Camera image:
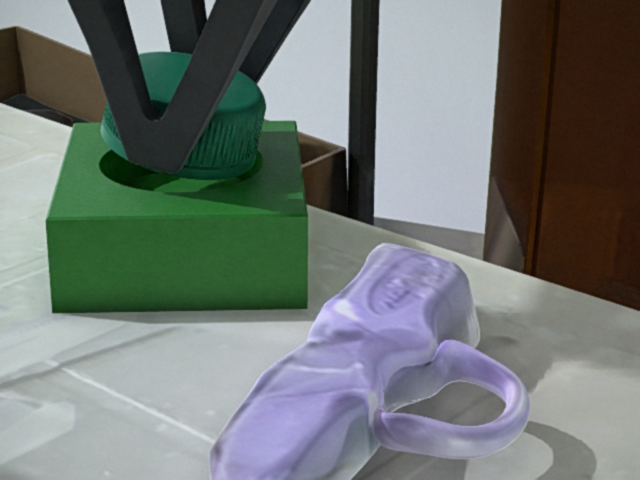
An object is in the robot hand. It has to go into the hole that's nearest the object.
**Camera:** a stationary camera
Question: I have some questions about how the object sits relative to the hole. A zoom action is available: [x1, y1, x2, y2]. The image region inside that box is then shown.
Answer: [0, 0, 280, 280]
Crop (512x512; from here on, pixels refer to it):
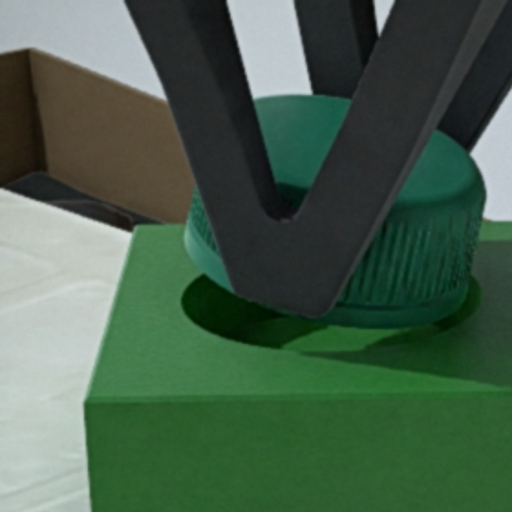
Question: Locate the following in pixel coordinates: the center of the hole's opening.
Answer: (332, 295)
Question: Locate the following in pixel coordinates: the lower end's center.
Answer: (326, 261)
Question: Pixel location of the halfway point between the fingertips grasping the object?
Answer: (332, 258)
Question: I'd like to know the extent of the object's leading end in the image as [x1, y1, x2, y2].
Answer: [185, 199, 466, 329]
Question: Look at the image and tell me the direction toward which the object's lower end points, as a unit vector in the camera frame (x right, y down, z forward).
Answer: [-0.23, 0.86, 0.45]
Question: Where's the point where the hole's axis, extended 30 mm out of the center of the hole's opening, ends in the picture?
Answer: (326, 104)
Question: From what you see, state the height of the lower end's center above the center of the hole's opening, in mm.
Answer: 5.4 mm
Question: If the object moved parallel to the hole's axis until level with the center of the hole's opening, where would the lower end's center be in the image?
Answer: (327, 295)
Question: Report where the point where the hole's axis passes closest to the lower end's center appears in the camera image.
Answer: (331, 262)
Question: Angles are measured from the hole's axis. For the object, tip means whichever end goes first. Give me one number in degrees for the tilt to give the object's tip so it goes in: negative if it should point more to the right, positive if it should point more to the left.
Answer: -13°
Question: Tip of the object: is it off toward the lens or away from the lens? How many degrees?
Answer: Away from the lens, 5°
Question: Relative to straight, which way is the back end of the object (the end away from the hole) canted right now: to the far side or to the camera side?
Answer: Camera side
